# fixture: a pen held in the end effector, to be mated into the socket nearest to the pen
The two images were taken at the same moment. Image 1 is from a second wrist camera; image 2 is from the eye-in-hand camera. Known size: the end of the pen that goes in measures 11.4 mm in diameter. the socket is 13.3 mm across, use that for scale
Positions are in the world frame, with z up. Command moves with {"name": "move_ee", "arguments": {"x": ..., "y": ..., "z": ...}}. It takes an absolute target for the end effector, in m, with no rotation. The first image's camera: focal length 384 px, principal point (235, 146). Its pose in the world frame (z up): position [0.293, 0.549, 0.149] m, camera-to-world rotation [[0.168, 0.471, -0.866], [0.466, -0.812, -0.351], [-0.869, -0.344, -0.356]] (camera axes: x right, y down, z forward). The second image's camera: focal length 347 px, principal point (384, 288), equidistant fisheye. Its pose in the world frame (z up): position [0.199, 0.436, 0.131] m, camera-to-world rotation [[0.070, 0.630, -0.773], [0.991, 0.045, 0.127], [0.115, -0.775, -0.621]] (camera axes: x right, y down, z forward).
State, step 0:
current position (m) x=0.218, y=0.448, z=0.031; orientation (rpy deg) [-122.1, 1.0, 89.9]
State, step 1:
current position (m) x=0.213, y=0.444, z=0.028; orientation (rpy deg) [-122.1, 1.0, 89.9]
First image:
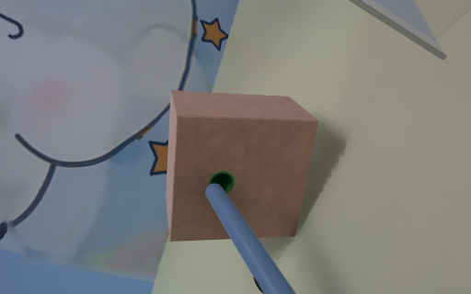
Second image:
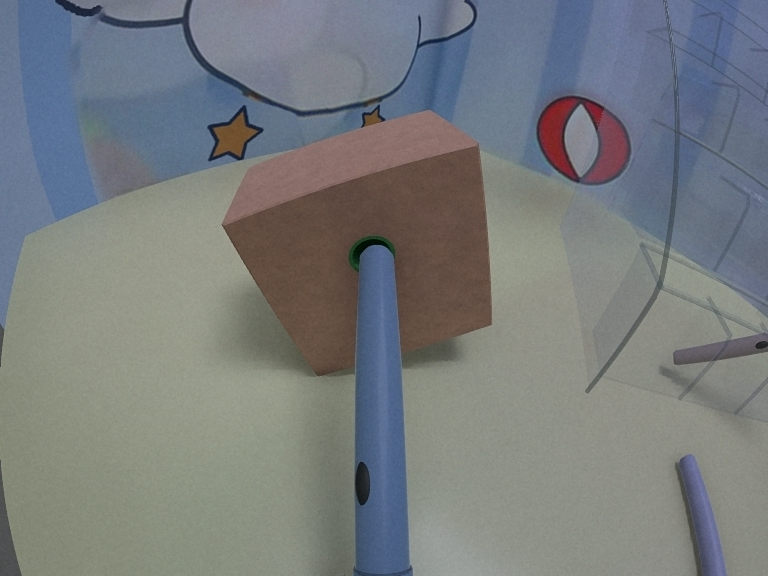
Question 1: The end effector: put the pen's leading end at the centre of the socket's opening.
{"name": "move_ee", "arguments": {"x": 0.203, "y": 0.444, "z": 0.020}}
